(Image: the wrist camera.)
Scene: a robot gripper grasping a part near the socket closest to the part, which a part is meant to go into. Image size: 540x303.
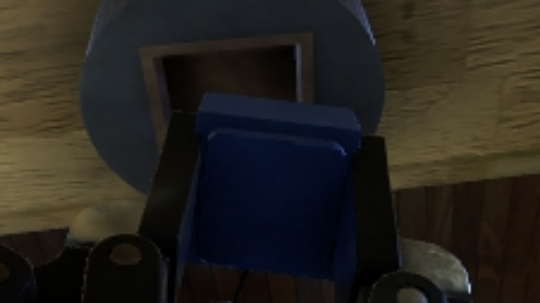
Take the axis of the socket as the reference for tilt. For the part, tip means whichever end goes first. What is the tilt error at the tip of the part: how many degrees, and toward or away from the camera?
24° away from the camera
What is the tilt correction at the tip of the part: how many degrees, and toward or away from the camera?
24° toward the camera
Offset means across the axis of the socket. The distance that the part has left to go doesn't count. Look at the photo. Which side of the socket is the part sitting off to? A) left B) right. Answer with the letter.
B
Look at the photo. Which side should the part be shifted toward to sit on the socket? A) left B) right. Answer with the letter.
A
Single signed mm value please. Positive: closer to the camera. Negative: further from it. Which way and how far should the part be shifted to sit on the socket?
3
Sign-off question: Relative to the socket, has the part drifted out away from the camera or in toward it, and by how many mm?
Out away from the camera, 3 mm
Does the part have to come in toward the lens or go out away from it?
in
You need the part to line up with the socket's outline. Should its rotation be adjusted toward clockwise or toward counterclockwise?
It should be adjusted toward counterclockwise.
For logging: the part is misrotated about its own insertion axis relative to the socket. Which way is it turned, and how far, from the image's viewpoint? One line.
clockwise 11 degrees
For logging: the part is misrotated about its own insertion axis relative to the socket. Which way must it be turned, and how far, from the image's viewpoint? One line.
counterclockwise 11 degrees
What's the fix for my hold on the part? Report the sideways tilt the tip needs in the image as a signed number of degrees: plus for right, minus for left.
-3°
